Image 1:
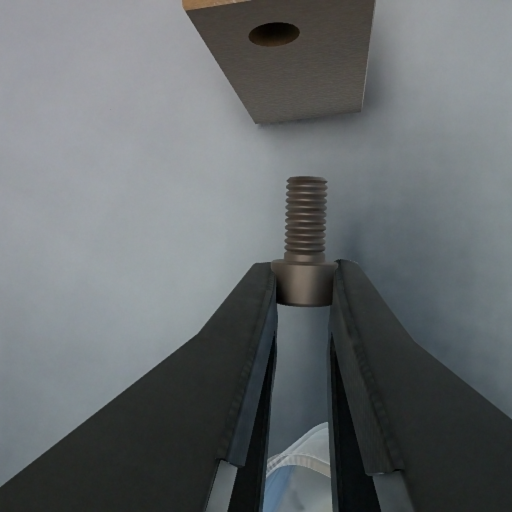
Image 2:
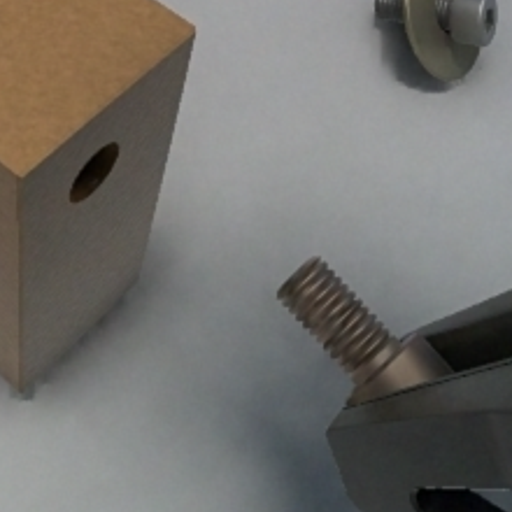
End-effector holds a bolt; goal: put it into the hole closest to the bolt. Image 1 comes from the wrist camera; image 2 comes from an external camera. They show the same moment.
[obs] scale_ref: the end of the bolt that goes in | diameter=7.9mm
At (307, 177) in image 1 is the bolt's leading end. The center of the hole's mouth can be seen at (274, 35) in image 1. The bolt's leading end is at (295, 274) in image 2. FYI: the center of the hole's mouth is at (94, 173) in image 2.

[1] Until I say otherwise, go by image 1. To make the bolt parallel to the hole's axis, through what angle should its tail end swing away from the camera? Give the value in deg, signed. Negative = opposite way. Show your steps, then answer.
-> If it were straight, the bolt would be seen about 80° from end-on
It's seen about 85° from end-on
Its tail end leans 85 - 80 = 5° away from the camera, so its leading end points toward the camera
So: -5
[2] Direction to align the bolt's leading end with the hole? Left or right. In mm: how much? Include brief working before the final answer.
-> Leading end at (307, 177), hole at (274, 35)
Gap along the axis ≈ 30.0 mm
Pushed straight in, it lands at (296, 23)
Its miss has a component of 23.5 px right
Scale that way ≈ 5.1 px/mm
Offset = 23.5 / 5.1 = 4.6 mm
So: left, 4.6 mm
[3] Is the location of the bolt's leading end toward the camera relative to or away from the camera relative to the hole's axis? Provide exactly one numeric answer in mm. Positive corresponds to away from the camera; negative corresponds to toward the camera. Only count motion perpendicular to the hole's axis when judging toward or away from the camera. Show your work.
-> Image 1: leading end at (307, 177), hole at (274, 35)
Image 2: leading end at (295, 274), hole at (94, 173)
Let g be the gap along the axis, d the offset away from image 1's camera, and s the offset to the right in image 1
s ≈ 4.6 mm
In image 1 it looks 25.4 mm out along the axis: 0.91 g + 0.42 d - 0.01 s = 25.4
In image 2 it looks -6.0 mm across the axis (down is positive): 0.55 d - 0.83 s = -6.0
Solving: g = 29.8 mm, d = -4.0 mm
So: -4.0
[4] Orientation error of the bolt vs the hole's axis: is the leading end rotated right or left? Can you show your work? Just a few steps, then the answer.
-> Leading end at (307, 177)
20 mm back along its center line: (303, 281)
If it were straight, that would be at (314, 282)
The difference has a component of 9.9 px left
At about 5.24 px/mm, that's 9.9 / 5.24 = 1.9 mm
Its tail end leans asin(1.9 / 20) = 5° that way, so its leading end points right
So: right
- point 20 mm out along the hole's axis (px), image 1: (280, 133)
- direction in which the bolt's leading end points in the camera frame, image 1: [0.02, -1.00, -0.07]
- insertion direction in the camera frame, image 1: [-0.06, -1.00, 0.03]
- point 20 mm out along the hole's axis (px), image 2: (207, 263)
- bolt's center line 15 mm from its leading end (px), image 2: (374, 360)
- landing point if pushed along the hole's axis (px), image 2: (120, 137)
